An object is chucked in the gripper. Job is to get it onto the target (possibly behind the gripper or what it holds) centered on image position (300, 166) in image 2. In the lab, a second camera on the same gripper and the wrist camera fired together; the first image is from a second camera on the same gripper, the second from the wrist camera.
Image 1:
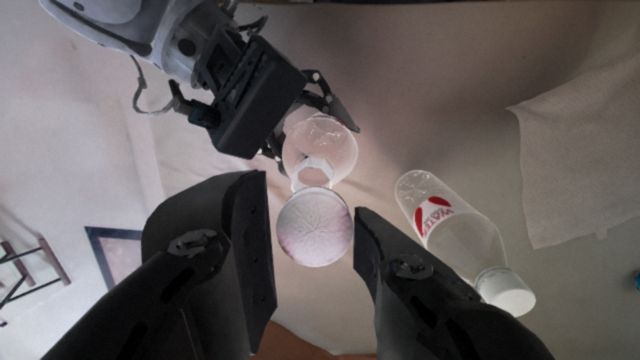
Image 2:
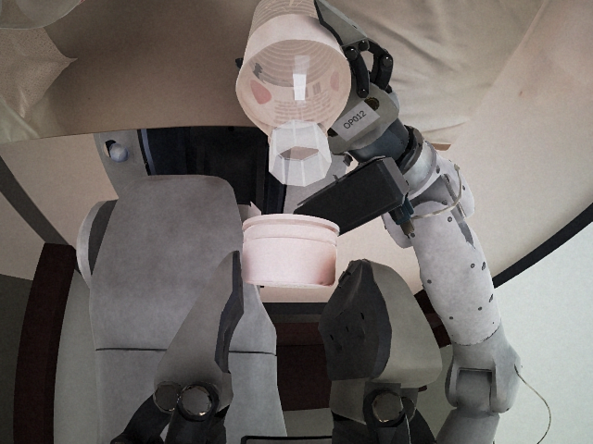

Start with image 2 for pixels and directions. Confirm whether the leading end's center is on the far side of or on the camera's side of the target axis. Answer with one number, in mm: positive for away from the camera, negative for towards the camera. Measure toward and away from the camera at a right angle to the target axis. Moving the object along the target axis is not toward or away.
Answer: -4.9
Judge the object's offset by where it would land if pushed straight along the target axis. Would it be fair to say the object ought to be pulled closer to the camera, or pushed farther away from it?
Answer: pushed
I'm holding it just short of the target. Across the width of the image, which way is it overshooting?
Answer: To the left.
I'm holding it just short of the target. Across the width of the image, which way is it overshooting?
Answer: To the left.
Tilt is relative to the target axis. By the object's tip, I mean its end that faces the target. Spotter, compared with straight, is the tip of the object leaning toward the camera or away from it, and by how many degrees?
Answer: Toward the camera, 16.3°
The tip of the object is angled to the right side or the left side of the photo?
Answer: It is angled to the right side.
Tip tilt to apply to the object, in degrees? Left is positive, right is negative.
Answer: +6.3°
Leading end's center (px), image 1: (315, 219)
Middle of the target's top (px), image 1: (311, 184)
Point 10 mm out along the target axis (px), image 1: (309, 191)
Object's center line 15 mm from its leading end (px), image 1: (314, 228)
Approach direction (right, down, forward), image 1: [0.08, -0.37, 0.93]
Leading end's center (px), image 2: (291, 228)
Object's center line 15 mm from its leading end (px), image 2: (288, 271)
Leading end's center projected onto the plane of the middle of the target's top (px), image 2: (287, 159)
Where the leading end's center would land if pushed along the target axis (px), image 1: (320, 191)
